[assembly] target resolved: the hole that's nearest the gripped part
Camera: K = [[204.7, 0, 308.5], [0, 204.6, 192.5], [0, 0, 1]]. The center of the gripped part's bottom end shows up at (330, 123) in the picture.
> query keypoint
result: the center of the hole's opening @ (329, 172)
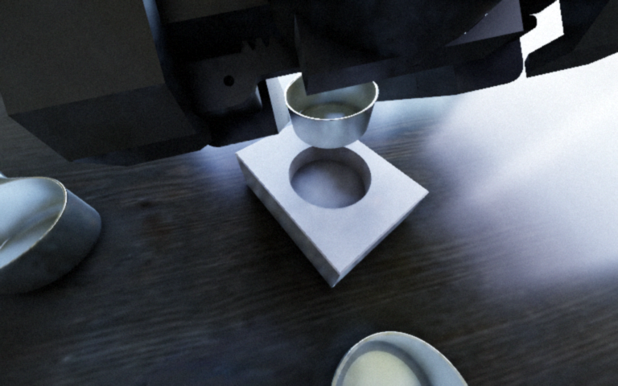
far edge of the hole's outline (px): (333, 144)
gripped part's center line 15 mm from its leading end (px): (329, 105)
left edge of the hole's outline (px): (289, 167)
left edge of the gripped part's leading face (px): (294, 122)
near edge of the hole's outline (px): (325, 208)
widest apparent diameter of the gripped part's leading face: 74 px
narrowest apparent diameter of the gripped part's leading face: 48 px
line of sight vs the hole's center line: 40°
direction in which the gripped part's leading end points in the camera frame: [0.09, 0.55, 0.83]
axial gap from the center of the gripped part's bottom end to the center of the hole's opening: 14.0 mm
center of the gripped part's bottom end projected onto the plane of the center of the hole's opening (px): (328, 138)
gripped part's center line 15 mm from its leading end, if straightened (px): (332, 105)
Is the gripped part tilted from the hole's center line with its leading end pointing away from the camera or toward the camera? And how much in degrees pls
1° away
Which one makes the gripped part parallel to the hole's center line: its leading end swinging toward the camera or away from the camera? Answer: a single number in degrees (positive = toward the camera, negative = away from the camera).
1
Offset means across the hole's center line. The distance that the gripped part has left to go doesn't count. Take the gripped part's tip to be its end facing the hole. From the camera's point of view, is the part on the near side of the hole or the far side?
The far side.
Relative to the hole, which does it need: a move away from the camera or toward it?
toward
